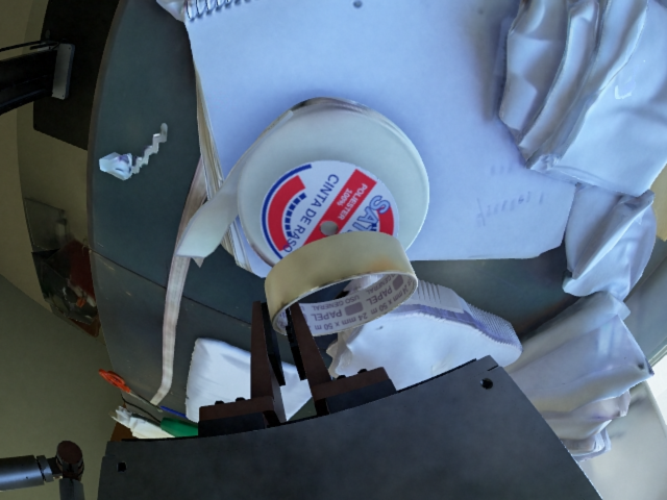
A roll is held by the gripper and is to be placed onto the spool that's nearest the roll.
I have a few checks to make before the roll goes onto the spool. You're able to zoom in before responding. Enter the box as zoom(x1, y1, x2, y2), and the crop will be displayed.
zoom(190, 70, 510, 390)
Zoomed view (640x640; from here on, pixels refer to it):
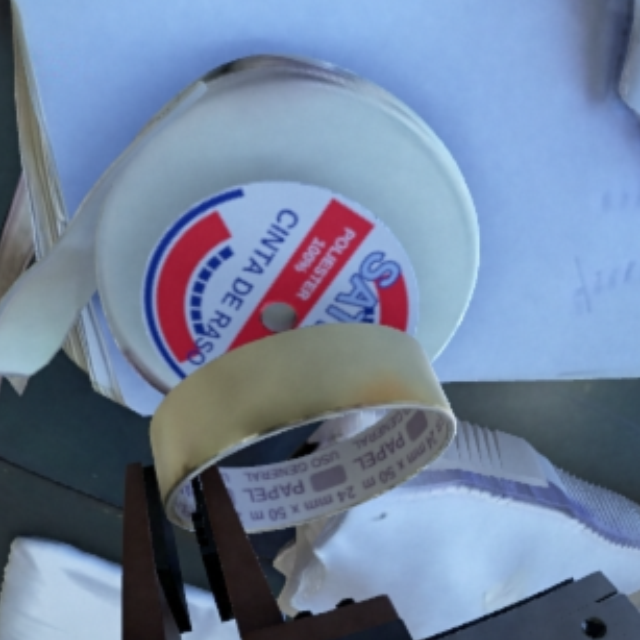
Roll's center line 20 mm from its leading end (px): (312, 474)
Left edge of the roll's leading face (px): (151, 442)
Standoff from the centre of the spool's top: 18 mm
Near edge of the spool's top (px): (283, 180)
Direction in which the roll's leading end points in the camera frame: [-0.27, -0.82, 0.51]
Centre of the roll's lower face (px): (292, 410)
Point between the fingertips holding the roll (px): (177, 495)
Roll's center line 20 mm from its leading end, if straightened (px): (291, 462)
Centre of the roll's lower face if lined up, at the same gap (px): (277, 355)
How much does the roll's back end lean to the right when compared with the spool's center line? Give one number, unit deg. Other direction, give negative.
17
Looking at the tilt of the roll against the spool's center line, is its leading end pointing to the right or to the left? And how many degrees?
Left, 17 degrees
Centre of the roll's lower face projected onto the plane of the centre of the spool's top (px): (293, 370)
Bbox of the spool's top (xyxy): [139, 181, 418, 423]
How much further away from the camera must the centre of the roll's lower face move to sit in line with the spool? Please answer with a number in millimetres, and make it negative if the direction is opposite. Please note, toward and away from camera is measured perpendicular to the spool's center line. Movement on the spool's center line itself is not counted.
-19
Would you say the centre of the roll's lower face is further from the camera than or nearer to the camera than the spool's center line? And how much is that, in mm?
Further, 19 mm
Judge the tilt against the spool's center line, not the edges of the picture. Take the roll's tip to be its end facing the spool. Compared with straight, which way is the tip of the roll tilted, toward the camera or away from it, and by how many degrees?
Toward the camera, 21°
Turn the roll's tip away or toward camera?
away
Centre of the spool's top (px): (279, 317)
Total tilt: 27 degrees
